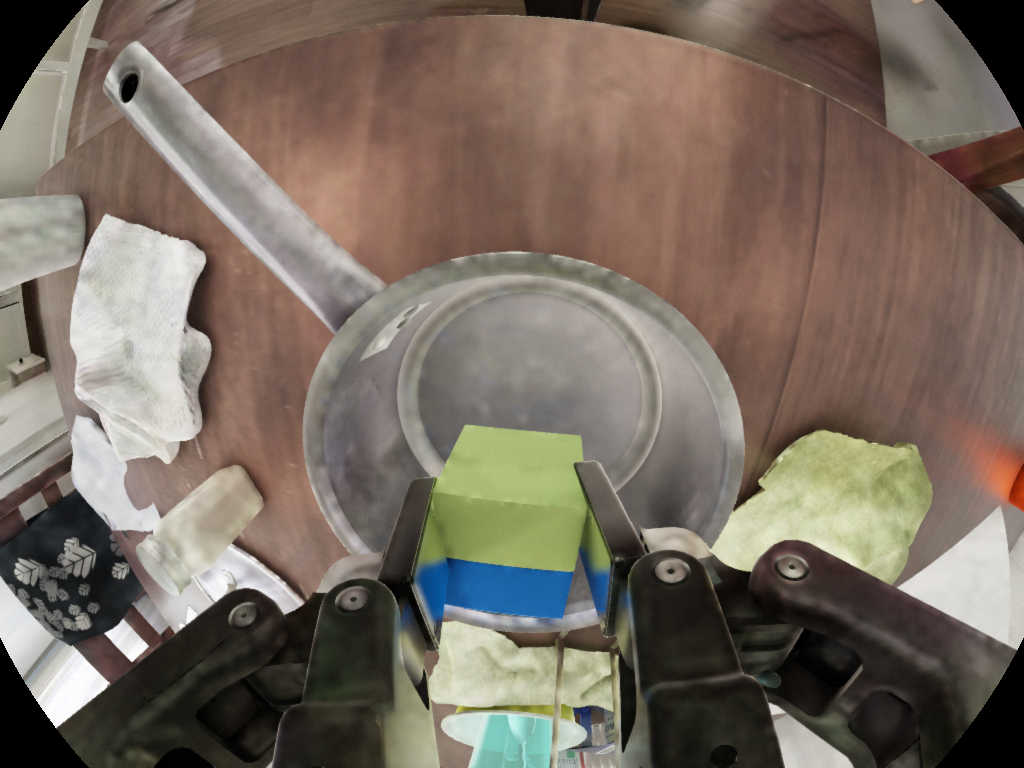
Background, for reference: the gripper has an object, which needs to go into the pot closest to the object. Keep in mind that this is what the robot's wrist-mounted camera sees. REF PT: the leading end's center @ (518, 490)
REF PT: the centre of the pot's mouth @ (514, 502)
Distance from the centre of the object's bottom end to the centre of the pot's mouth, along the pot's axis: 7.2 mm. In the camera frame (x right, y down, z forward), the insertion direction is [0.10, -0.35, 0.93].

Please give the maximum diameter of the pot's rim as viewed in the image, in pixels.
424
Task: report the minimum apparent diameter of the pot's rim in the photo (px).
357
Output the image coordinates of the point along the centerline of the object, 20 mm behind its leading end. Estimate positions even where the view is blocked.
(510, 534)
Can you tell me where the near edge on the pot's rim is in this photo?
(545, 269)
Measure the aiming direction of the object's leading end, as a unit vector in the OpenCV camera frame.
[0.11, -0.35, 0.93]
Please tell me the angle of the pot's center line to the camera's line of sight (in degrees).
38
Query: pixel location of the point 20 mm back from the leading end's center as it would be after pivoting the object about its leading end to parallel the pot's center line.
(511, 535)
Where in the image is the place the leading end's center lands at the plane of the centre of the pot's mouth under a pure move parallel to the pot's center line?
(520, 476)
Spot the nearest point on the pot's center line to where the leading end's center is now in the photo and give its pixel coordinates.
(512, 516)
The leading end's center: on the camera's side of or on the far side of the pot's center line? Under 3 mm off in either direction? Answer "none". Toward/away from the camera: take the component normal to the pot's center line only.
Camera's side
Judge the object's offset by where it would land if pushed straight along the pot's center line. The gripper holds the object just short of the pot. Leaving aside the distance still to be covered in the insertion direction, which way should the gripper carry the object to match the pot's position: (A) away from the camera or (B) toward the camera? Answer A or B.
A
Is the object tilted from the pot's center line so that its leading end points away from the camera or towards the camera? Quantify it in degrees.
0°
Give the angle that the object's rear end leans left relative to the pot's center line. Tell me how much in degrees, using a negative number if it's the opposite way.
1
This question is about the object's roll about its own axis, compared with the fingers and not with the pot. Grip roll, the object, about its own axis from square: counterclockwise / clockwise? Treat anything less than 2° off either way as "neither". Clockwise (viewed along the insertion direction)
Clockwise
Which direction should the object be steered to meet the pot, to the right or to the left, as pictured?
It should be steered to the left.
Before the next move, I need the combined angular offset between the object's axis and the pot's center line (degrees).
1
